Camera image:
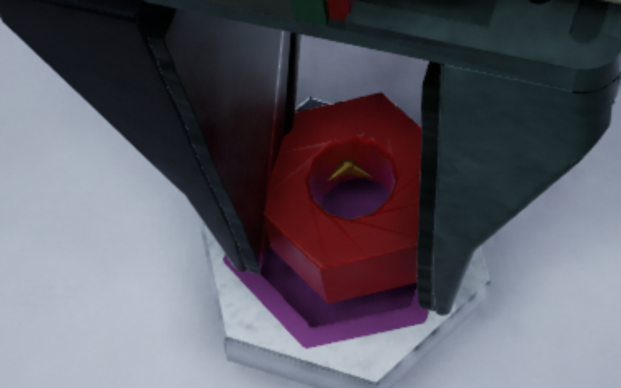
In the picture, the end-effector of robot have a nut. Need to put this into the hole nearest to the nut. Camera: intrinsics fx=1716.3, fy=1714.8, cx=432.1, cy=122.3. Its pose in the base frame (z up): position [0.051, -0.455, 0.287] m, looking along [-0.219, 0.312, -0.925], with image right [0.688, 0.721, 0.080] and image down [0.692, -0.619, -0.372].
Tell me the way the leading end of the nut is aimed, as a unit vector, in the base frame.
[0.17, 0.01, -0.99]
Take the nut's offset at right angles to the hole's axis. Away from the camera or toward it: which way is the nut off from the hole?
away
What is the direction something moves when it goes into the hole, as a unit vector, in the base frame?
[0.00, 0.00, -1.00]
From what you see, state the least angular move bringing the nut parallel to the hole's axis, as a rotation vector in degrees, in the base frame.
[-1, 10, 0]
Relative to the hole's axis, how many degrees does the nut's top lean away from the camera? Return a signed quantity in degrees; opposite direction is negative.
5.9
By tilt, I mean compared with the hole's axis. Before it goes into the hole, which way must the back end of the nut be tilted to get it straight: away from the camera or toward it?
The back end must be tilted 5.9° toward the camera.
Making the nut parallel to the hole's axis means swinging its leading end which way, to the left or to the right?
Left
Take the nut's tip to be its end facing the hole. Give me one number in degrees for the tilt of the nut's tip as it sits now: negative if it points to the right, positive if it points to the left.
-7.5°
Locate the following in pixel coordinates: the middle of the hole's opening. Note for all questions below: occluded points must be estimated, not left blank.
(342, 235)
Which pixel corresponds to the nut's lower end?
(358, 216)
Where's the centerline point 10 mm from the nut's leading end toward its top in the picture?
(353, 189)
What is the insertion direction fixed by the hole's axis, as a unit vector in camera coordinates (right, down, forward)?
[-0.08, 0.37, 0.92]
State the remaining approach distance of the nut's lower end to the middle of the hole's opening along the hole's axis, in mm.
5.5 mm
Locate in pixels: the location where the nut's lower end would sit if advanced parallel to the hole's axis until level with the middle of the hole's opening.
(357, 226)
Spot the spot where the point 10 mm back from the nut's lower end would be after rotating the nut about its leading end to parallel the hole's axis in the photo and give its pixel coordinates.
(361, 195)
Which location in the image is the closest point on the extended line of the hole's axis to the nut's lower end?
(343, 225)
